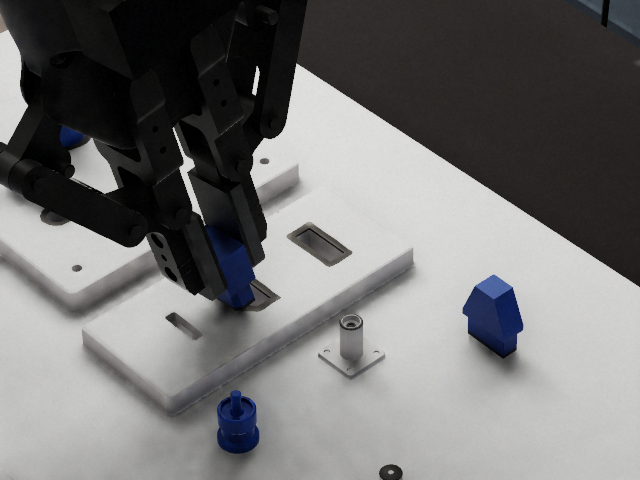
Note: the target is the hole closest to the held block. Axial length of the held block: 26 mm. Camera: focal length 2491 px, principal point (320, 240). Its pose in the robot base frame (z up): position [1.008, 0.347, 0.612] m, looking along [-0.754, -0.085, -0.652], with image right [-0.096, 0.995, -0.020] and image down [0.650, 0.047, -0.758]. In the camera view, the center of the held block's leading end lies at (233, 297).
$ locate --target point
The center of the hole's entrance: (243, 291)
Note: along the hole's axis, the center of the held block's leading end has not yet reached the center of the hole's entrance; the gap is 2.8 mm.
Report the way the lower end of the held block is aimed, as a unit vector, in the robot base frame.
[-0.02, 0.23, -0.97]
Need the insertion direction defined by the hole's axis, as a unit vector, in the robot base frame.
[0.00, 0.00, -1.00]
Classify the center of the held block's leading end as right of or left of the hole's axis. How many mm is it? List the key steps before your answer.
Lower end at (233, 297), hole at (243, 291)
Gap along the axis ≈ 2.8 mm
Pushed straight in, it lands at (233, 303)
Its miss has a component of 10.7 px left
Scale that way ≈ 2.79 px/mm
Offset = 10.7 / 2.79 = 3.8 mm
Answer: left, 3.8 mm
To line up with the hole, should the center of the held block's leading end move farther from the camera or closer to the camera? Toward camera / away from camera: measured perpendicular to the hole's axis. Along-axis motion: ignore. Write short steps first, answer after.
Lower end at (233, 297), hole at (243, 291)
Gap along the axis ≈ 2.8 mm
Pushed straight in, it lands at (233, 303)
Its miss has a component of 11.6 px closer to the camera
Scale that way ≈ 1.86 px/mm
Offset = 11.6 / 1.86 = 6.2 mm
Answer: farther
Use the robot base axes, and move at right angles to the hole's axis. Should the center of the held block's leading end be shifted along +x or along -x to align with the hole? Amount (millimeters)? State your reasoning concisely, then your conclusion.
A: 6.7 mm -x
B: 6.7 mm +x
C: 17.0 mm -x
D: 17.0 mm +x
Move right ≈ 3.8 mm, along [-0.16, 0.99, 0.00]
Move farther from the camera ≈ 6.2 mm, along [-0.99, -0.16, 0.00]
x: 3.8 × -0.16 + 6.2 × -0.99 = -6.7 mm
Answer: A
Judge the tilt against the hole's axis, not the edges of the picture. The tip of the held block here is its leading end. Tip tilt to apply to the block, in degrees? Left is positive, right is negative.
+13°
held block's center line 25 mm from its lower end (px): (213, 246)
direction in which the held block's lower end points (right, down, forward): [0.25, 0.74, 0.63]
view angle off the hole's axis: 48°
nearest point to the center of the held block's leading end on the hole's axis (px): (243, 285)
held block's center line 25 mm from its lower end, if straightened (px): (230, 244)
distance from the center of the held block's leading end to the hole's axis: 7.3 mm
